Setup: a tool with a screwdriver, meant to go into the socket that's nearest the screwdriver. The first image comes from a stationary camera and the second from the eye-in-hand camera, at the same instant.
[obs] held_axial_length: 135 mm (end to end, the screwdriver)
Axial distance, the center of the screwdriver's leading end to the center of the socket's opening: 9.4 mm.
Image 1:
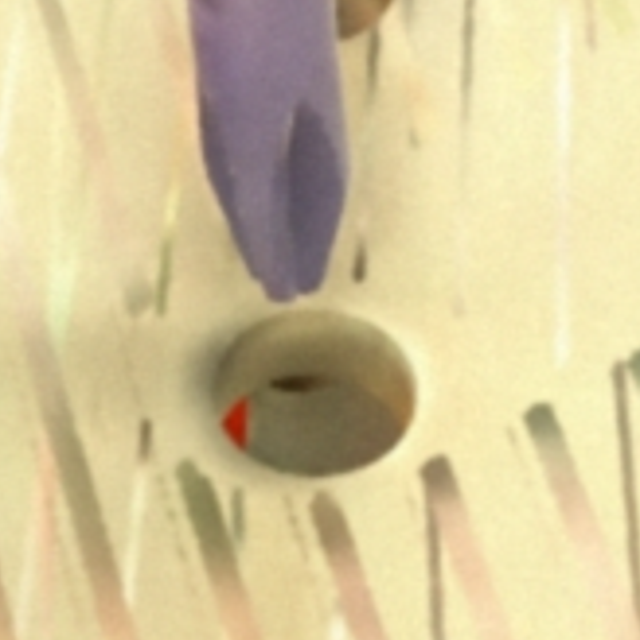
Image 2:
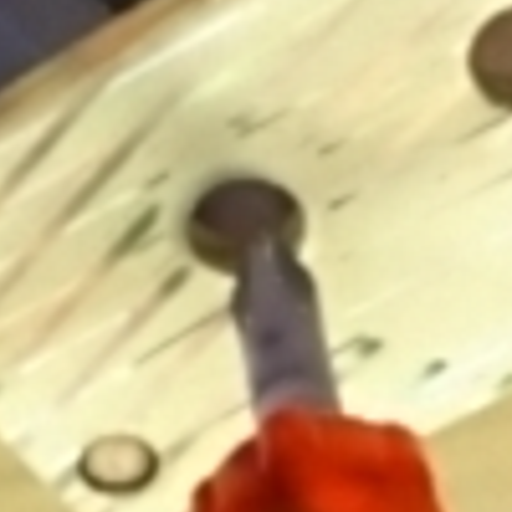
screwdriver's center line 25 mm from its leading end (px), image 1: (263, 36)
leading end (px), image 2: (263, 249)
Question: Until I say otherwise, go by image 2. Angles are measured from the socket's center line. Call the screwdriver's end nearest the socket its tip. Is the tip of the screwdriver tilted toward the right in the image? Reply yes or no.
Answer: no
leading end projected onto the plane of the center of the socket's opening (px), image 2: (257, 205)
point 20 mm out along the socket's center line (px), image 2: (259, 326)
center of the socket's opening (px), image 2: (247, 229)
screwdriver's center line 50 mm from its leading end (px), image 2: (311, 482)
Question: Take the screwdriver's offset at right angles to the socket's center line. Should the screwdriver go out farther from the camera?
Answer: Yes
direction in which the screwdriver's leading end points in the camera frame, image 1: [0.10, 0.65, 0.75]
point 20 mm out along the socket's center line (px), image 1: (325, 230)
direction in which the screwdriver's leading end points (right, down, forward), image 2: [-0.02, -0.64, 0.77]
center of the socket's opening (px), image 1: (315, 389)
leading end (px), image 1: (289, 282)
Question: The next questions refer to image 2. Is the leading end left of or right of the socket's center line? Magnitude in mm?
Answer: right, 1.6 mm
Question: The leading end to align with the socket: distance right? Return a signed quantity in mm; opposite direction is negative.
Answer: -1.6
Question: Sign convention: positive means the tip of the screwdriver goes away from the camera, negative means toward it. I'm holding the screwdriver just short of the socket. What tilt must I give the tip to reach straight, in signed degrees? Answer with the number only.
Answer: -7.0
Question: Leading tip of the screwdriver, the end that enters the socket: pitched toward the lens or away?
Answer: Away
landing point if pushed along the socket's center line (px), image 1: (286, 355)
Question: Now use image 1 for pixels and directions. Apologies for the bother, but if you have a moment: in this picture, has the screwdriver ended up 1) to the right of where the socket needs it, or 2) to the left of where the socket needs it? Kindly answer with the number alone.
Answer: 2
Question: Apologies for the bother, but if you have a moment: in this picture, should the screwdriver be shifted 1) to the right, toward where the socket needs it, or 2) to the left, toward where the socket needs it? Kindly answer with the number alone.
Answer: 1
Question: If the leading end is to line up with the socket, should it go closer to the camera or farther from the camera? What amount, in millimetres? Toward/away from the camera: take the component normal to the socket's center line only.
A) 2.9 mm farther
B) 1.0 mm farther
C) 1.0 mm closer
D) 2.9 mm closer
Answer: D
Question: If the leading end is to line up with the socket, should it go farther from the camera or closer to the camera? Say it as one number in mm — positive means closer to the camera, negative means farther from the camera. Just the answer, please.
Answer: +2.9
